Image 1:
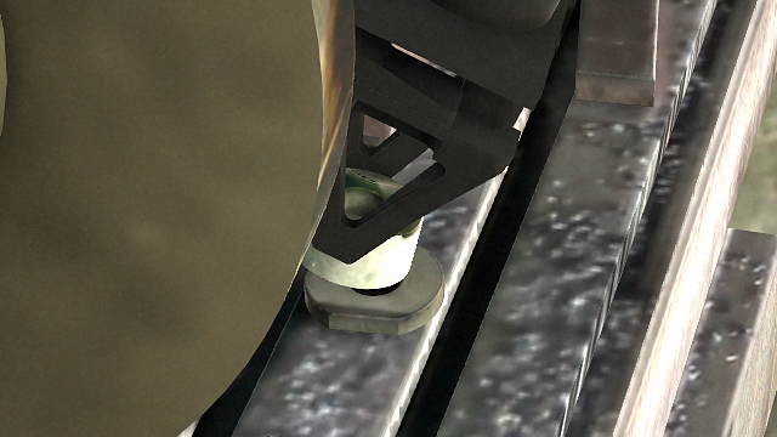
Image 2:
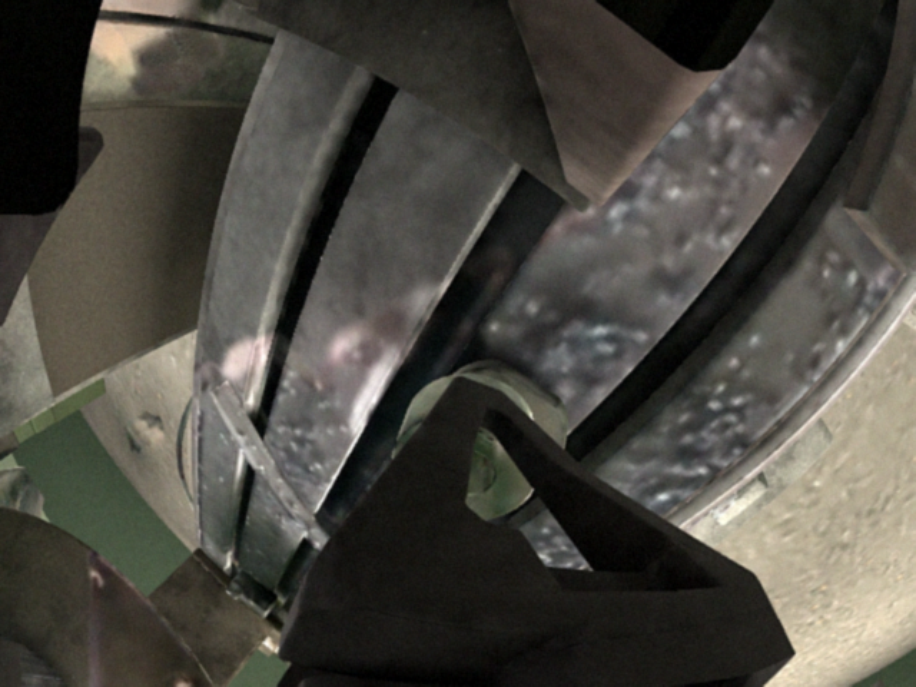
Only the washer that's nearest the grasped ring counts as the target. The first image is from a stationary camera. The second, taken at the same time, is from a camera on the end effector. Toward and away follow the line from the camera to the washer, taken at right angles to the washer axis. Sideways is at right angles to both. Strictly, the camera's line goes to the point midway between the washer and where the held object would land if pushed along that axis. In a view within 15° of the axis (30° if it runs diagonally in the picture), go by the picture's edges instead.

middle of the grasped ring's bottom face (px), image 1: (350, 253)
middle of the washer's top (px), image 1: (374, 278)
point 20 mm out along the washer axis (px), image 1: (372, 230)
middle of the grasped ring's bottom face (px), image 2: (469, 429)
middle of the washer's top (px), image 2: (496, 431)
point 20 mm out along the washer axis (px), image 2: (477, 468)
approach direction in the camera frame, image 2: [0.35, -0.38, 0.86]
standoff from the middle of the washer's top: 8 mm
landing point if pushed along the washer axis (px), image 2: (477, 415)
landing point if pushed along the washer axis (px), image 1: (351, 273)

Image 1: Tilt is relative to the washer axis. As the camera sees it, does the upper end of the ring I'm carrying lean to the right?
Yes

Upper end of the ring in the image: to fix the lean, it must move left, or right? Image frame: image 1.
left

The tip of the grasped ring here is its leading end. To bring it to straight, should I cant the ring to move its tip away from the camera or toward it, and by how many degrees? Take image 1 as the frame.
Tip away from the camera, 4°

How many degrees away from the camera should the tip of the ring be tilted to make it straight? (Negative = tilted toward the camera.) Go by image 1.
4°

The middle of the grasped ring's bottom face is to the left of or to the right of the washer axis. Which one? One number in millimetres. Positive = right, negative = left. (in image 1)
-7

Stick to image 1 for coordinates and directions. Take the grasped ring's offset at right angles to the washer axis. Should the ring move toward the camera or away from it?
toward

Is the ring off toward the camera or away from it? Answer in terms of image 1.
away

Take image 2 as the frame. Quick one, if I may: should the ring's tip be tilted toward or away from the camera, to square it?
Toward

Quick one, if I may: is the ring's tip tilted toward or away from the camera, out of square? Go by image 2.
Away
